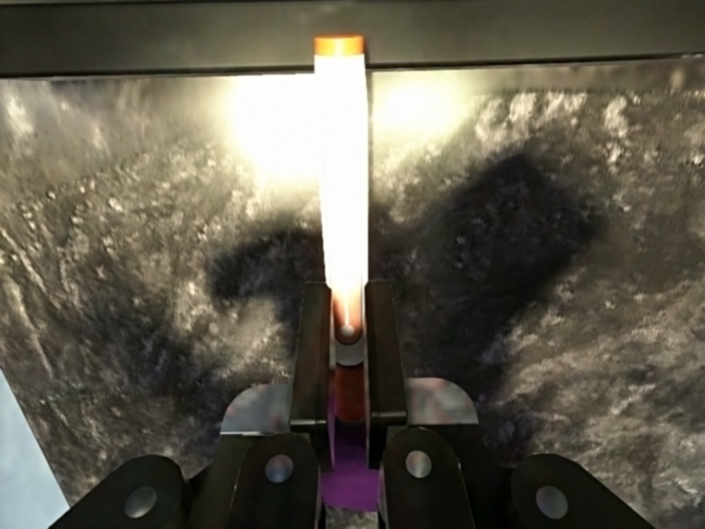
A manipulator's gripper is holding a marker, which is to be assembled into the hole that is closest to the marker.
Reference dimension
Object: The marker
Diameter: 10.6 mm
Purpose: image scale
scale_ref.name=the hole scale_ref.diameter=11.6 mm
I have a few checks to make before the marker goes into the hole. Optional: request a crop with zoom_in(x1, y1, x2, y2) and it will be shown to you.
zoom_in(290, 290, 450, 450)
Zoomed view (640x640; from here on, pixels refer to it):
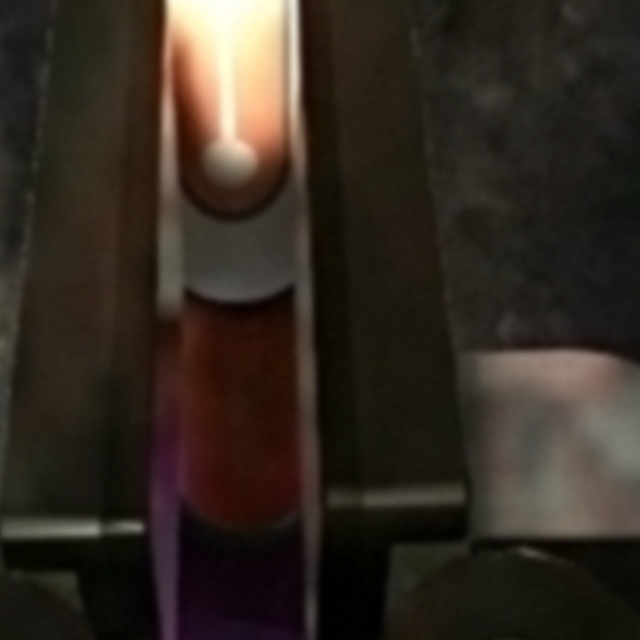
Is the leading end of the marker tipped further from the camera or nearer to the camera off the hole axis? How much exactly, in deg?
1 degree nearer
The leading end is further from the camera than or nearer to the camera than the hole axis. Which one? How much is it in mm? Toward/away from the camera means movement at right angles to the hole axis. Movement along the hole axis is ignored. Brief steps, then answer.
Leading end at (245, 474), hole at (236, 469)
Gap along the axis ≈ 2.0 mm
Pushed straight in, it lands at (241, 490)
Its miss has a component of 18.6 px nearer to the camera
Scale that way ≈ 11.38 px/mm
Offset = 18.6 / 11.38 = 1.6 mm
Answer: 1.6 mm nearer
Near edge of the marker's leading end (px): (230, 532)
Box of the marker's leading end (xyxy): [178, 419, 313, 534]
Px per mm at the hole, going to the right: 13.1
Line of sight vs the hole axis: 35 degrees
